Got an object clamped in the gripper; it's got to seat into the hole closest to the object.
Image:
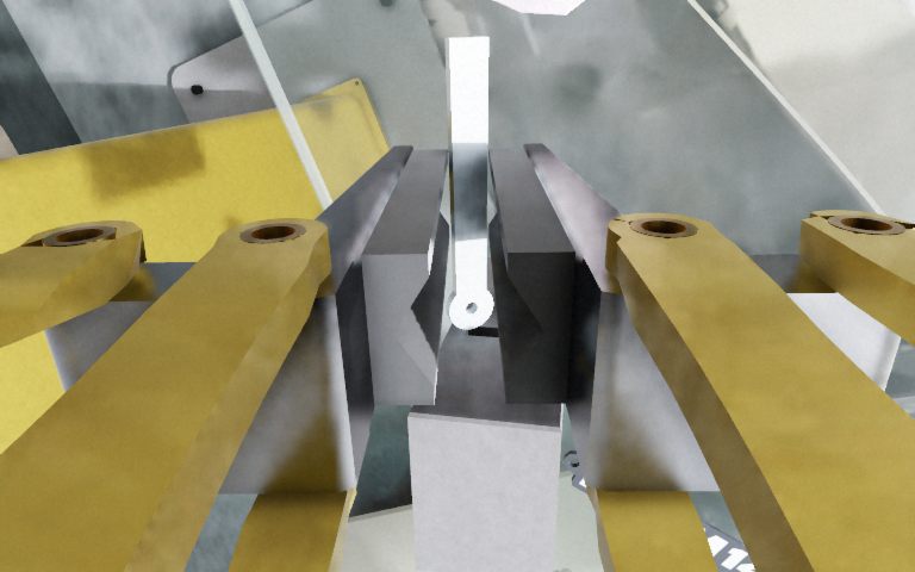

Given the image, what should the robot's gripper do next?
Swing the object's rear end 4° farther from the camera, pivoting on its leading end. Roll it 33° clockwise, as seen from its rear end. Move the object 6 mm right and 3 mm closer to the camera. Then guide it straight in.
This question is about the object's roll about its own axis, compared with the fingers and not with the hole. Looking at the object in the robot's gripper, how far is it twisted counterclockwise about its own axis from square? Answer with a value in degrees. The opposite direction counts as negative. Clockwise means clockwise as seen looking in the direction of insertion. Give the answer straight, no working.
22
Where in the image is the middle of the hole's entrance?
[495, 332]
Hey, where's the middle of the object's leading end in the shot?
[470, 326]
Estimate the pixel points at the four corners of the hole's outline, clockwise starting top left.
[468, 325], [525, 329], [523, 339], [464, 335]
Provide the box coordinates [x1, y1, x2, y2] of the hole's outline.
[464, 325, 525, 339]
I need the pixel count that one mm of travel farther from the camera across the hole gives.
1.8
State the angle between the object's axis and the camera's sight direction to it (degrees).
60°
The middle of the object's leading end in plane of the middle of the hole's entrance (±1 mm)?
Yes
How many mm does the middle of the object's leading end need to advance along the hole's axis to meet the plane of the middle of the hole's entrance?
0 mm
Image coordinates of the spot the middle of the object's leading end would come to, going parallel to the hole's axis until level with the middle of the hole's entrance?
[470, 327]
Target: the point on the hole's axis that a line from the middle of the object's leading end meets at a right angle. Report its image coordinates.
[495, 331]
